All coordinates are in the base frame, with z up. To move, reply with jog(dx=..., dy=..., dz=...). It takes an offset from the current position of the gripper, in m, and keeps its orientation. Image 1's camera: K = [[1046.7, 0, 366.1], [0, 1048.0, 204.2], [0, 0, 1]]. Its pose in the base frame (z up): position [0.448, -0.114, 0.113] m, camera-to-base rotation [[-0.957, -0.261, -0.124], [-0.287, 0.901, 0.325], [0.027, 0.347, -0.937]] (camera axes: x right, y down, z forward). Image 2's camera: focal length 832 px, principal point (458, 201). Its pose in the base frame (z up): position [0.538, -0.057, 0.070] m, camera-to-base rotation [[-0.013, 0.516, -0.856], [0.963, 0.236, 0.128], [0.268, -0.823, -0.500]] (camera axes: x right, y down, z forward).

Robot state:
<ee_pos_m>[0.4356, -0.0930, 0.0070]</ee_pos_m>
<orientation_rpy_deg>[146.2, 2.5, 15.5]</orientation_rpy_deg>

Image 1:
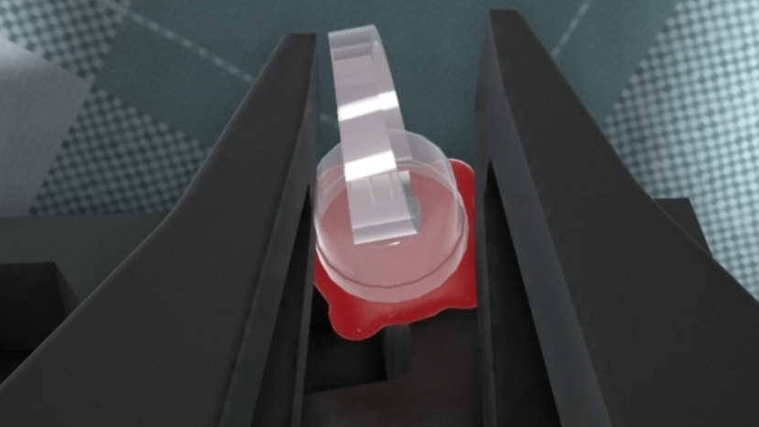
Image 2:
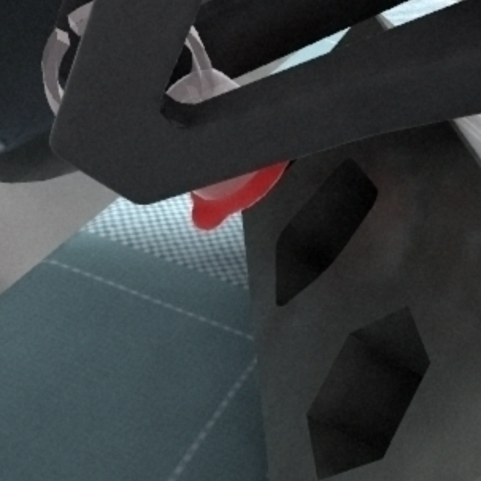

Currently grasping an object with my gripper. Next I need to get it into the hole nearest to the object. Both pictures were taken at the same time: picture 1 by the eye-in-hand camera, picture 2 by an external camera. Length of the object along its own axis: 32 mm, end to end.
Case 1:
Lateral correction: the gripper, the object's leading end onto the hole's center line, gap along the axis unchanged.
jog(dx=0.0075, dy=0.0020, dz=0.0008)
